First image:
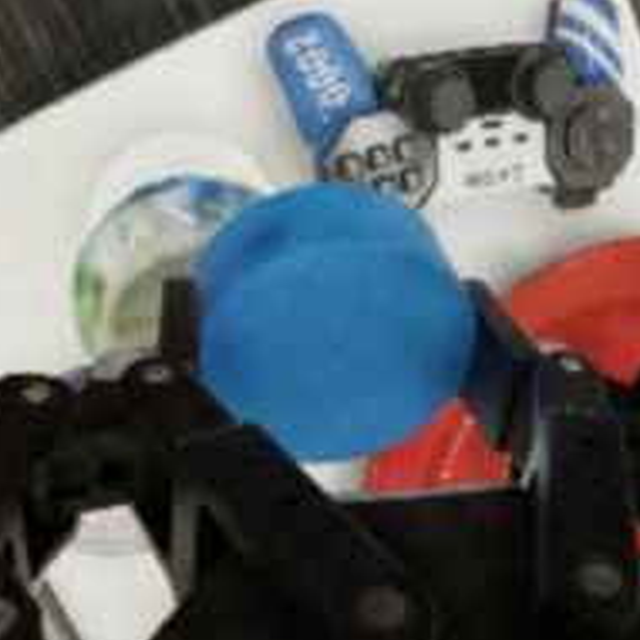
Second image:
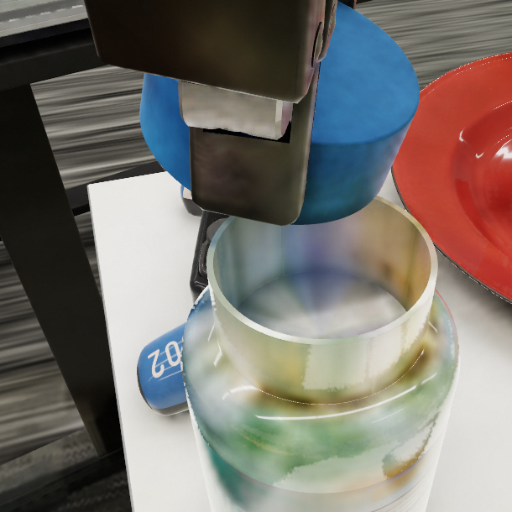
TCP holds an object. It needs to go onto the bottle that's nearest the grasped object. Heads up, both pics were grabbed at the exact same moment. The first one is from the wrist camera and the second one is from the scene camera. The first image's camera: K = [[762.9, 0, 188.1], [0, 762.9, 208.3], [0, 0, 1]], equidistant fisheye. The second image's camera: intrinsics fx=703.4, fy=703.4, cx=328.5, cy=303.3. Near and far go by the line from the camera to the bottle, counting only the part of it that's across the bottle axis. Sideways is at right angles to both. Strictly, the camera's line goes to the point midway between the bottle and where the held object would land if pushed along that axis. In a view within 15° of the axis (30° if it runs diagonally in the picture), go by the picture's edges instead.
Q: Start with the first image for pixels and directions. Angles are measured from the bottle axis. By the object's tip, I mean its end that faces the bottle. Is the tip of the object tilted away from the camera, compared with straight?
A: No

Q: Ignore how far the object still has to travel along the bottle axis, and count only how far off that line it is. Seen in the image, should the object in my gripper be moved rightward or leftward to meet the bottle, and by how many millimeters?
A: Leftward, 28.9 mm

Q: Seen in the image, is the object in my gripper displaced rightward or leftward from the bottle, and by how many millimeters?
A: Rightward, 28.9 mm

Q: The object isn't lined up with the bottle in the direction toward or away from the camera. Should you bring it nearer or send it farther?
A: Farther

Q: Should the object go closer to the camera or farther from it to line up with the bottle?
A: Farther

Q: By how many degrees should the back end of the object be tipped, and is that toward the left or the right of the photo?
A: 7°, toward the right.
